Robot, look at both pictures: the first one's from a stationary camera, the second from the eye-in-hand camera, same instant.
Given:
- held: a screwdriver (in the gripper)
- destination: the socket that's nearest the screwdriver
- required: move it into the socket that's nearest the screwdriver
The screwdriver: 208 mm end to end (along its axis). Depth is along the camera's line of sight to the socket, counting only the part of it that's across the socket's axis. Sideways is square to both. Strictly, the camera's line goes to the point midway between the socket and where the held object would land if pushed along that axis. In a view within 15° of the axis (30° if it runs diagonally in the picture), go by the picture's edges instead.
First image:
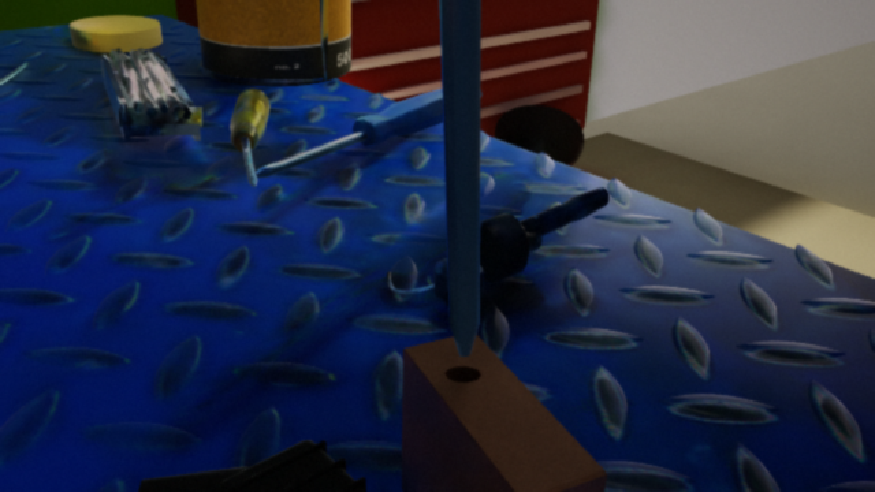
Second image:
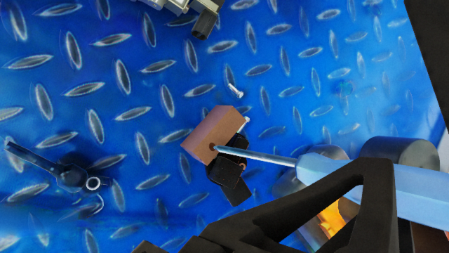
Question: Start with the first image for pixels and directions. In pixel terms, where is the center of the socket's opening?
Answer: [462, 374]
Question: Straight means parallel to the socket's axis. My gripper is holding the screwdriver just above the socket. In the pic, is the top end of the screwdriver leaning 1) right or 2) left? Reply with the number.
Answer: 2
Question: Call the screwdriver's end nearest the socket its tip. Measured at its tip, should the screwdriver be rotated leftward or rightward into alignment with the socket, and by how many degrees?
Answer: Leftward, 4°
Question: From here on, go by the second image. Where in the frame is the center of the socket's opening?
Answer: [212, 146]
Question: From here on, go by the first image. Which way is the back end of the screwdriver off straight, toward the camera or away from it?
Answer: Toward the camera, by 11°.
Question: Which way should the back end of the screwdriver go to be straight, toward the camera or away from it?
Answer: Away from the camera, by 11°.
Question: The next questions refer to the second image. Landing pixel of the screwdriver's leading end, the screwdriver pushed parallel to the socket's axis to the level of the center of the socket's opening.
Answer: [212, 146]
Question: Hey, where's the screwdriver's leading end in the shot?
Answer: [214, 147]
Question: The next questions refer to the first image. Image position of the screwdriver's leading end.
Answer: [465, 354]
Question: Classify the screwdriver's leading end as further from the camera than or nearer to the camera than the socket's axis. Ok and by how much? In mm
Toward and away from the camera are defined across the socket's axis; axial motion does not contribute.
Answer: 0 mm
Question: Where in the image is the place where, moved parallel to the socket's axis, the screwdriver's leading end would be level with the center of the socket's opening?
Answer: [464, 374]
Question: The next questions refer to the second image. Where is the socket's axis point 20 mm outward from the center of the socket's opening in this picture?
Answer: [221, 150]
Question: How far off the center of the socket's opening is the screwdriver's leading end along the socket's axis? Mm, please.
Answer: 5 mm
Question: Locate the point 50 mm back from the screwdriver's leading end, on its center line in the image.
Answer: [254, 157]
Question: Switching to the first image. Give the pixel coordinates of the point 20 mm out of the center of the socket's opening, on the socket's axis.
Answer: [467, 290]
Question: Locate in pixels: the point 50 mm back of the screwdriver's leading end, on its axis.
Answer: [456, 140]
